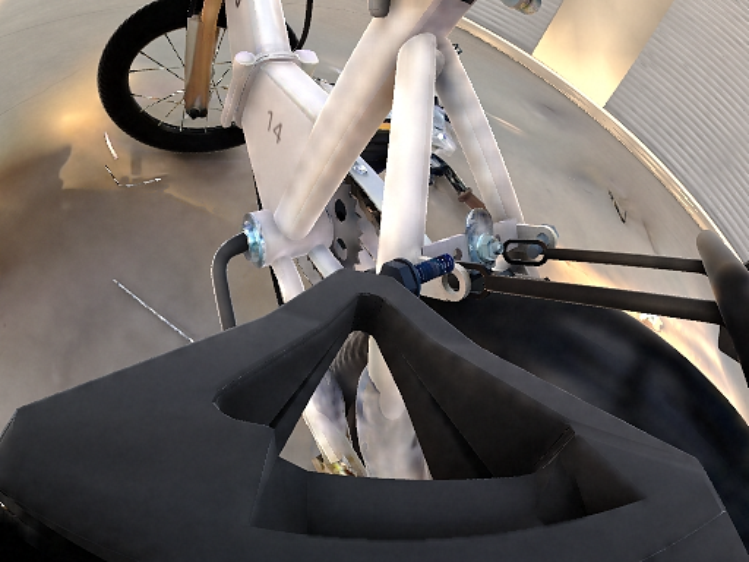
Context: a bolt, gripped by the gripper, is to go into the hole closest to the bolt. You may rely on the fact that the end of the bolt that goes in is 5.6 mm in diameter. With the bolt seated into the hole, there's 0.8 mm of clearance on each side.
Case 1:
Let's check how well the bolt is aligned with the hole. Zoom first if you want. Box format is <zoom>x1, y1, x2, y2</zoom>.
<zoom>370, 190, 520, 340</zoom>
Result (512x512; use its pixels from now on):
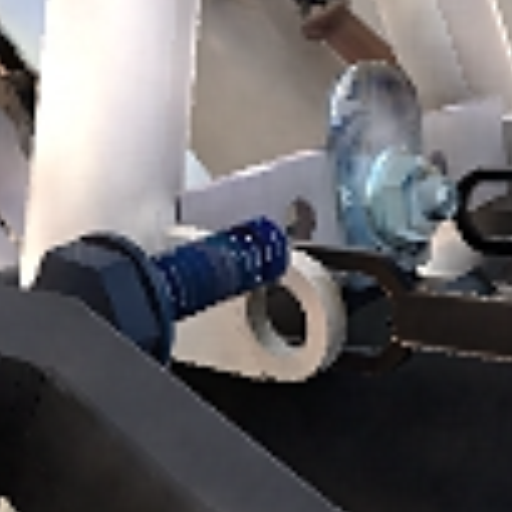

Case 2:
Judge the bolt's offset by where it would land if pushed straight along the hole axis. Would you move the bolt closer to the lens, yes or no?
No

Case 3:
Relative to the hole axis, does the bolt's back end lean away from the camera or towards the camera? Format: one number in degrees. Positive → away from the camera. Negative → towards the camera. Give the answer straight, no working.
1

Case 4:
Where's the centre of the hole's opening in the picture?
(276, 319)

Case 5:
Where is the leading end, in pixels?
(263, 249)

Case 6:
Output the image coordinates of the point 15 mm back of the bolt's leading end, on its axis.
(138, 299)

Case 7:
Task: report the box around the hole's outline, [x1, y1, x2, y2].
[246, 281, 307, 356]

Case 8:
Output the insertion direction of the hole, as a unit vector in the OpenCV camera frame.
[0.77, -0.27, 0.58]

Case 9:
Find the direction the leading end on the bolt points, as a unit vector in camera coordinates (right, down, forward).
[0.77, -0.28, 0.57]

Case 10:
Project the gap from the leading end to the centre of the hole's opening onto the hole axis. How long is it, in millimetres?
5.3 mm

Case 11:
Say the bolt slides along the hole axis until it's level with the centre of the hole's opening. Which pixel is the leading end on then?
(301, 235)

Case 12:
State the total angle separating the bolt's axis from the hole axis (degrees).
1 deg
